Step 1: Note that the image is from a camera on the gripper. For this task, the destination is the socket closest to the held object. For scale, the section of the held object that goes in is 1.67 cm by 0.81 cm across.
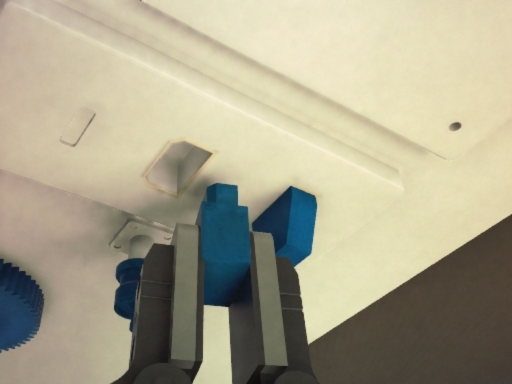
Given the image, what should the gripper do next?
Roll the held object 19 degrees clockwise, as seen from its rear end. Move the held object 11 mm to the left and 7 mm nearer to the camera. Then guide it straight in.
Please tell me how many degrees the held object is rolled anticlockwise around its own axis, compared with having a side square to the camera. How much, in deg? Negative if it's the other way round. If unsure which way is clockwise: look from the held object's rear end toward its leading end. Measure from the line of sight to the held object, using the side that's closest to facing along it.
-13
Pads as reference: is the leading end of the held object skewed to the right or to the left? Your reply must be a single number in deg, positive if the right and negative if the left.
0
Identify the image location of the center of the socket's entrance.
(176,168)
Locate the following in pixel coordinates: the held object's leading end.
(216,203)
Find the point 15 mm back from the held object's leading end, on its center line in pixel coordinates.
(217,247)
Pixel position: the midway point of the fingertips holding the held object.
(217,270)
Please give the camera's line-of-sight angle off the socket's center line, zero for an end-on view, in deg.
48 degrees
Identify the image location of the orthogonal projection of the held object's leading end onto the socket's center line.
(175,186)
